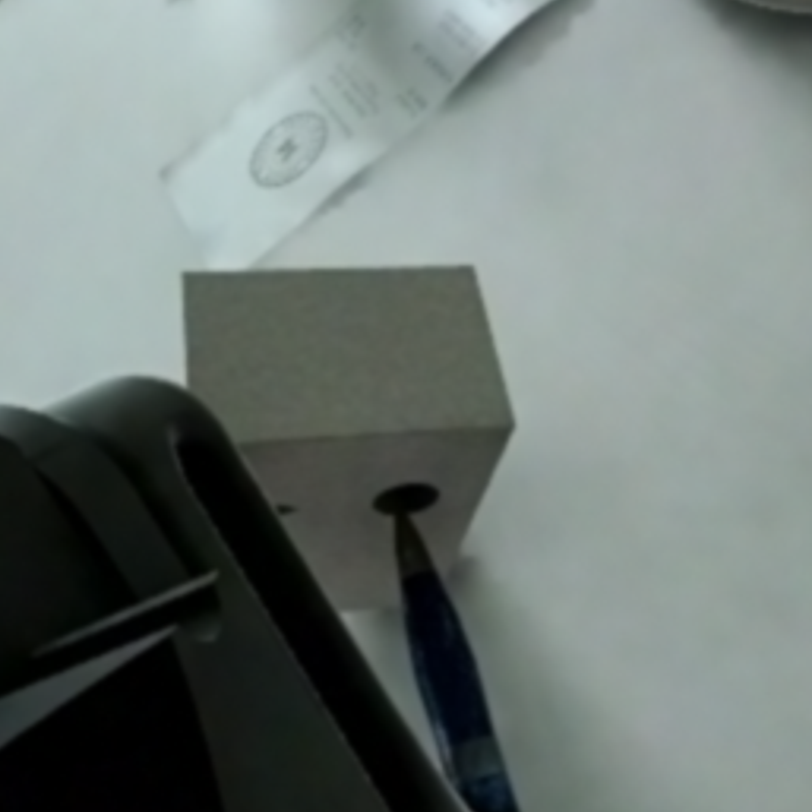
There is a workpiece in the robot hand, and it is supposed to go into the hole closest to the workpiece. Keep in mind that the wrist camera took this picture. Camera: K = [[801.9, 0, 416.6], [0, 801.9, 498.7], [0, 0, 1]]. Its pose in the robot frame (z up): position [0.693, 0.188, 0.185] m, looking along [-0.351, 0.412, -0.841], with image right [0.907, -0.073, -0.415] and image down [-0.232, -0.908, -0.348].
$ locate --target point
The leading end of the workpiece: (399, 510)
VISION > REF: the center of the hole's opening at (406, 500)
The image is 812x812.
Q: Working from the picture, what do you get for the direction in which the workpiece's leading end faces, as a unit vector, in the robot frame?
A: [-0.17, 0.98, 0.10]

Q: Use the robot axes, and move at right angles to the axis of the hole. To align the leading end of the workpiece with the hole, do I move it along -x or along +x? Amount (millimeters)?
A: +x, 2.9 mm

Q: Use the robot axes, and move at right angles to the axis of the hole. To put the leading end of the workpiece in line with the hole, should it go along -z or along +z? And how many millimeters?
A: +z, 2.8 mm

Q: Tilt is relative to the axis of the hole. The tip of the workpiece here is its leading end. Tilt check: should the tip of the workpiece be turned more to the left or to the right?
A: right

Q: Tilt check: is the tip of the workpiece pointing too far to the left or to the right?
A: left

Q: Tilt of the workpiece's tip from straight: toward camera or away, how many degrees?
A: Toward, 4°

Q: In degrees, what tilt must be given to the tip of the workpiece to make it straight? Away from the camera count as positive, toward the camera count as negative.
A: +4°

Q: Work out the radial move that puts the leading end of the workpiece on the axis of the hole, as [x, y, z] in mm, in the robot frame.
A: [2.9, 0.3, 2.8]

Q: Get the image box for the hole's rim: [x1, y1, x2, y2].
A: [372, 483, 439, 515]

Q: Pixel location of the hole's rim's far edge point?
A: (408, 514)

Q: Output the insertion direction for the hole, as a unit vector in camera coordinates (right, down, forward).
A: [-0.17, -0.88, 0.45]

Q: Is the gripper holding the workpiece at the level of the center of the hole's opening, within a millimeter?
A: Yes

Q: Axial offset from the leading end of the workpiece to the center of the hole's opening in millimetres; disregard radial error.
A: 0.2 mm

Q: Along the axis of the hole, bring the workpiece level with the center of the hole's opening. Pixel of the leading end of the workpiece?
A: (399, 510)
